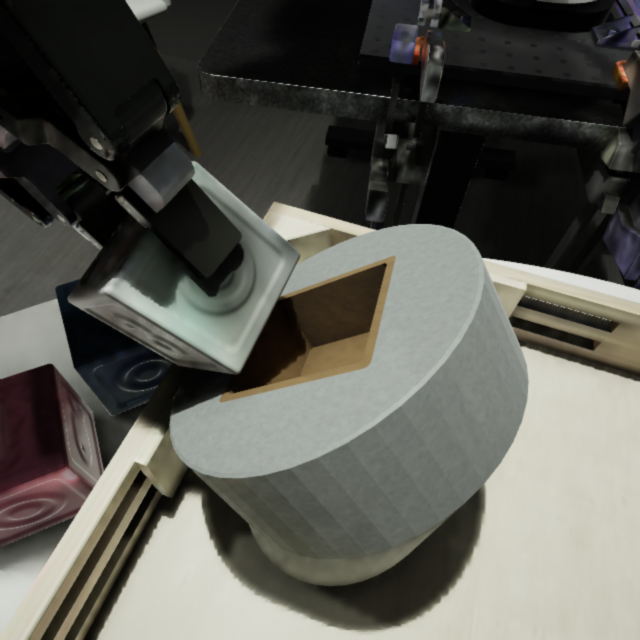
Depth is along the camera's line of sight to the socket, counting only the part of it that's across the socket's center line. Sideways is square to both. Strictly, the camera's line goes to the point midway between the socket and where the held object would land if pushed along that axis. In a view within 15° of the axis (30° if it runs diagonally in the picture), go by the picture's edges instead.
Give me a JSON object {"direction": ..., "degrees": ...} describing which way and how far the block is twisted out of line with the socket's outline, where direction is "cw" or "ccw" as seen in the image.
{"direction": "cw", "degrees": 24}
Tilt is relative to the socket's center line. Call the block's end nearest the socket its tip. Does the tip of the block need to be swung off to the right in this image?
No.
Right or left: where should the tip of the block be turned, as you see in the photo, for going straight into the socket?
left
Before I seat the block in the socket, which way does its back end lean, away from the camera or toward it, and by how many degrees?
Toward the camera, by 5 degrees.
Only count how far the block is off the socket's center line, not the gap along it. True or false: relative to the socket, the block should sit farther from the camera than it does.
False
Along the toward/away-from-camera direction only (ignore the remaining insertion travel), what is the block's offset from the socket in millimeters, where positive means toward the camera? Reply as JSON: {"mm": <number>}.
{"mm": -28}
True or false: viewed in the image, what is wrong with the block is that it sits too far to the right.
False
